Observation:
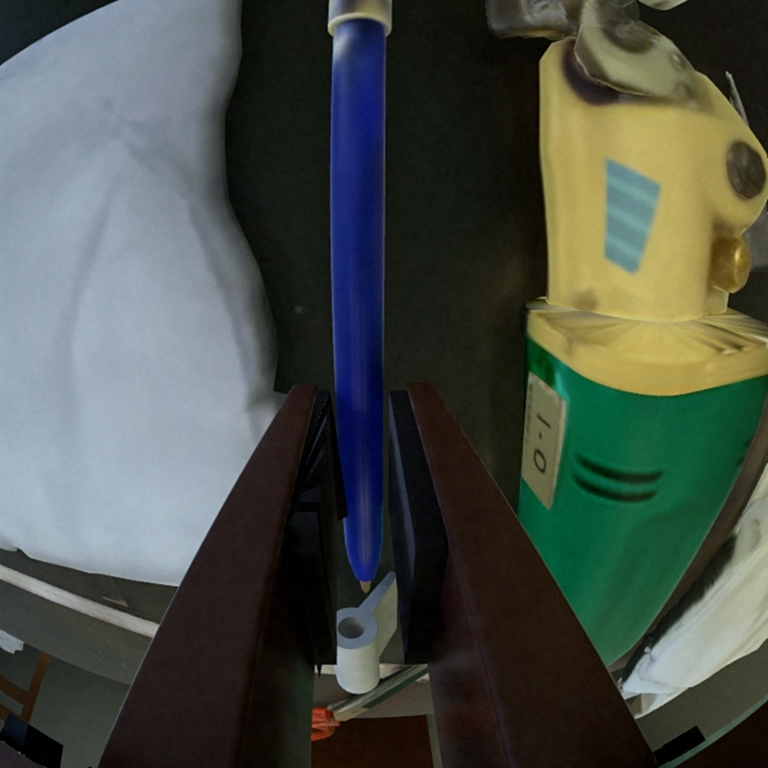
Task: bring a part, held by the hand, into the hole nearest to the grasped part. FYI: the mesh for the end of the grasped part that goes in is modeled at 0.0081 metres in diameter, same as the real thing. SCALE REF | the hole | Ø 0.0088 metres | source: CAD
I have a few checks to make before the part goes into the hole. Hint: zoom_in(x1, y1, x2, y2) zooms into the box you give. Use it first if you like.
zoom_in(240, 540, 450, 750)
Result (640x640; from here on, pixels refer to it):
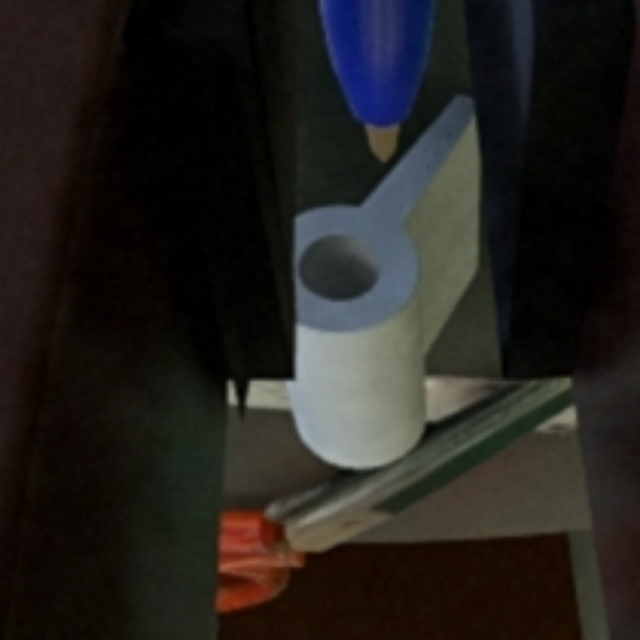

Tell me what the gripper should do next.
Move the part 5.1 mm left and 8.9 mm away from the camera. Then guide it straight in.

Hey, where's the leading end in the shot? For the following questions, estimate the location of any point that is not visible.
(384, 162)

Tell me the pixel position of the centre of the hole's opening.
(339, 267)

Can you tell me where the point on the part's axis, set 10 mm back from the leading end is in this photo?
(380, 88)

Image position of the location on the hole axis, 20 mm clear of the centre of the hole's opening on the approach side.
(325, 162)

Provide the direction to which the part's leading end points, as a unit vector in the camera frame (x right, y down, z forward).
[0.00, 0.93, 0.38]

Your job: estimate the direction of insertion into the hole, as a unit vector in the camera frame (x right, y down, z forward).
[0.01, 0.93, 0.38]

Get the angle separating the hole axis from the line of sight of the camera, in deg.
31

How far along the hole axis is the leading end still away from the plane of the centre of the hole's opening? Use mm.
31.2 mm

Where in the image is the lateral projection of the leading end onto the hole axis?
(316, 89)

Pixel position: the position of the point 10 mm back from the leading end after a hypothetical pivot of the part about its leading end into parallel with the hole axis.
(379, 88)

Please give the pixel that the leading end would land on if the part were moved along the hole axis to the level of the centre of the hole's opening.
(396, 332)
